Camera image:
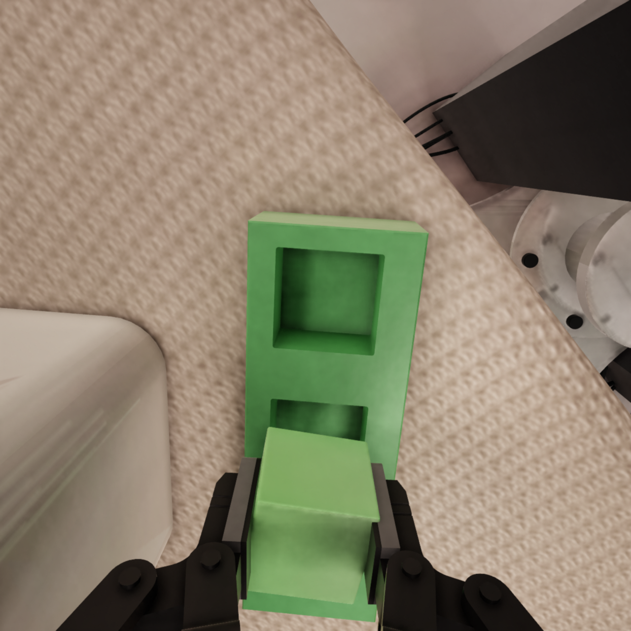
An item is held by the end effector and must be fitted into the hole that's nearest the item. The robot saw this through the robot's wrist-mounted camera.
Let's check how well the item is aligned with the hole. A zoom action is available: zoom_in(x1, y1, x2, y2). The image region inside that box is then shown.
zoom_in(120, 350, 370, 600)
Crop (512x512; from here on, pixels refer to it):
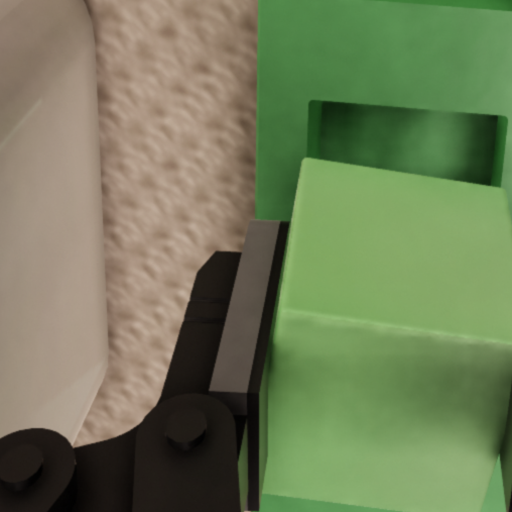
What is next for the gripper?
Swing the item's back end 4° to the left and 3° nearer to the camera, pivoting on its leading end. Roll it 7° anticlockwise, as seen from its back end. Shift the item 1.6 mm to the right and 2.6 mm nearer to the camera. Then slide it straight in.
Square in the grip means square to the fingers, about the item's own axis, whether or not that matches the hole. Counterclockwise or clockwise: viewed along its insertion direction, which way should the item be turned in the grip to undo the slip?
It should be turned counterclockwise in the grip.
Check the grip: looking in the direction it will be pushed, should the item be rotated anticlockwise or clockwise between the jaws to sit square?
It should be rotated anticlockwise between the jaws.
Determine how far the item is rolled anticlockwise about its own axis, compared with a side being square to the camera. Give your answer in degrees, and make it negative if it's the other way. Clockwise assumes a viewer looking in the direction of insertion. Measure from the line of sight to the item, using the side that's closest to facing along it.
-10
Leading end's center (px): [387, 252]
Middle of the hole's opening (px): [402, 194]
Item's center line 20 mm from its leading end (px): [385, 338]
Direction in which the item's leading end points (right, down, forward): [0.00, -0.37, 0.93]
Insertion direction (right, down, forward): [0.06, -0.31, 0.95]
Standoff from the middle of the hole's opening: 14.7 mm
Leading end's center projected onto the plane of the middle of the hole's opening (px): [392, 204]
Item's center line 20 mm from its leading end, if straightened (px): [378, 331]
